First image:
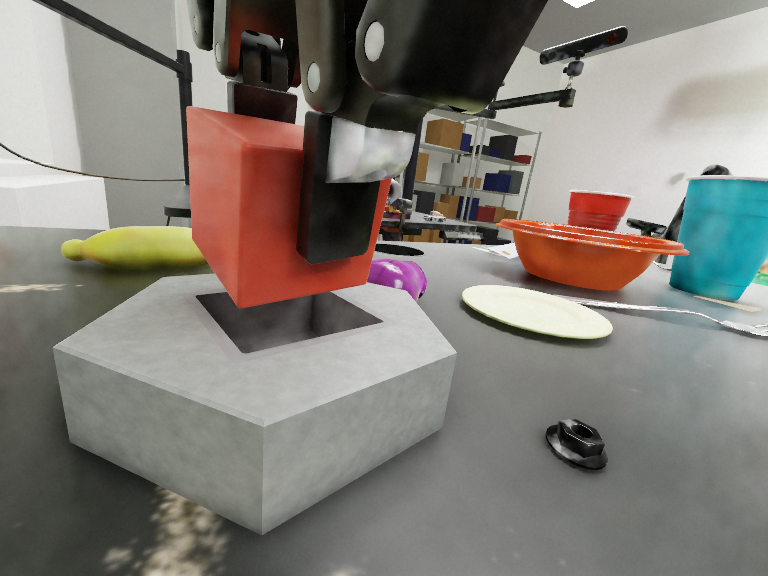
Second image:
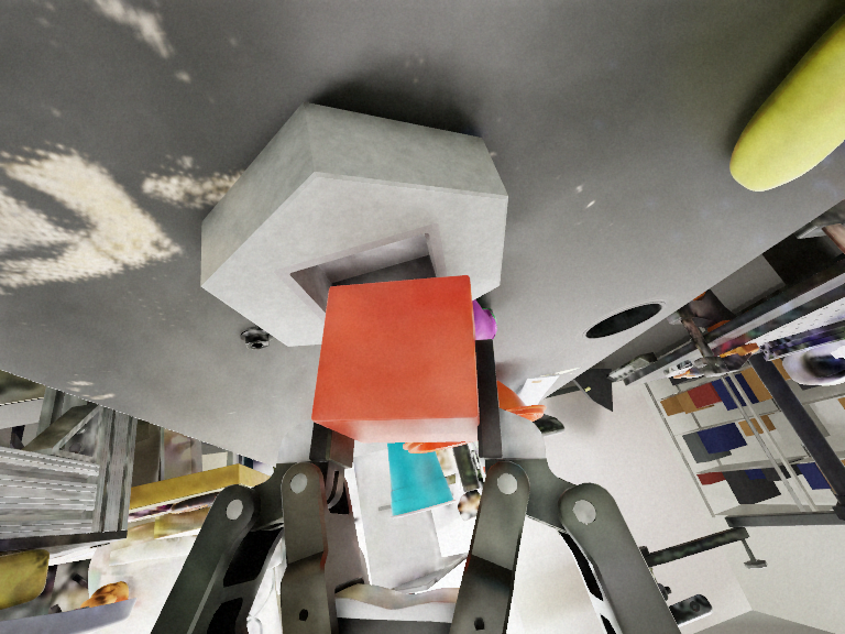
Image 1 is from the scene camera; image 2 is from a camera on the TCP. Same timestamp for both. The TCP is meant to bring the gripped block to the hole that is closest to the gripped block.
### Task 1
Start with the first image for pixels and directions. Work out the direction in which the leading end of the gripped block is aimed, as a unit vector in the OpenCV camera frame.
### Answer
[-0.23, 0.85, 0.47]

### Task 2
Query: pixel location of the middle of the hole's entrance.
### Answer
x=288, y=308

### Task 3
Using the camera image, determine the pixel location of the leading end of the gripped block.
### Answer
x=280, y=263

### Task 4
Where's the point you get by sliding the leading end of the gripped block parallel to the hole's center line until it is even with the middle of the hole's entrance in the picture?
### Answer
x=279, y=298

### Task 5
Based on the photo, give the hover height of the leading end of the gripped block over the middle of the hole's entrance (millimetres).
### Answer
14

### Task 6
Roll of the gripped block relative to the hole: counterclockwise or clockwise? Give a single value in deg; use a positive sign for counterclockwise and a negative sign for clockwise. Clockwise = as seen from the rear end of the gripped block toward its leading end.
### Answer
1

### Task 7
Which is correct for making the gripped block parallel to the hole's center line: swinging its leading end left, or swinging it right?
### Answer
Right

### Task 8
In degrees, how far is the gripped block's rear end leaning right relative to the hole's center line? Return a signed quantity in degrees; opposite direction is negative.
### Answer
3

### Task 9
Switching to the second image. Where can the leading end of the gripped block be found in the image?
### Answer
x=410, y=311

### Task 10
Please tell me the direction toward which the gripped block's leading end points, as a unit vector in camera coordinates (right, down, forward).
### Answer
[0.01, -0.90, 0.44]

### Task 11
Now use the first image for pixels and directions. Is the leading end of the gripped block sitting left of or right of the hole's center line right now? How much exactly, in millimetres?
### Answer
3 mm left

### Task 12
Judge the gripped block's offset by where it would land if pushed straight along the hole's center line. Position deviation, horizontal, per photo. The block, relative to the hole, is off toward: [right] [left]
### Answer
Left

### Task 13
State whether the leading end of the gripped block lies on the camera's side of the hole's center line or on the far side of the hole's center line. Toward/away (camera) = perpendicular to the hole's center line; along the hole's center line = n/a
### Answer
Far side

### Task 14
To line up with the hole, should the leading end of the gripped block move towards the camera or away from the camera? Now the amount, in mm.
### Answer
10 mm towards

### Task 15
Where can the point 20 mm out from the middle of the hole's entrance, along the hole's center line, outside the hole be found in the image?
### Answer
x=290, y=252

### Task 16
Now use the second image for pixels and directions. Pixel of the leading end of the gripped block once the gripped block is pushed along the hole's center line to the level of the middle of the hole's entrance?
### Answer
x=402, y=281

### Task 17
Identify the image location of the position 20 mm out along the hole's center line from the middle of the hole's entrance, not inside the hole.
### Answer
x=386, y=332

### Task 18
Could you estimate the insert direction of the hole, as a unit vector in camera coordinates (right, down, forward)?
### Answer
[-0.24, -0.88, 0.42]

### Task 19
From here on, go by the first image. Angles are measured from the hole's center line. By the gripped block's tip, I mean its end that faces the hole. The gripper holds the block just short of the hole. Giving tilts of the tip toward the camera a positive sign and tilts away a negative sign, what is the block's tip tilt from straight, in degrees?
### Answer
-14°

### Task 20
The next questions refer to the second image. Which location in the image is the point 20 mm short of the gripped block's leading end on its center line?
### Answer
x=409, y=362

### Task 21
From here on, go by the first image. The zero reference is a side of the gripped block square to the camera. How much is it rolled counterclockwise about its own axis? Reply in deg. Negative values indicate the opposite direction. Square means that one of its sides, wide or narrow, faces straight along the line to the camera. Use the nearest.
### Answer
27

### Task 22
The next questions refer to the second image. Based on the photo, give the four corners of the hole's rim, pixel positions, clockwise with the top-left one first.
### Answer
x=288, y=273, x=428, y=232, x=442, y=297, x=338, y=327

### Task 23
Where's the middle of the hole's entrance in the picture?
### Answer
x=376, y=287
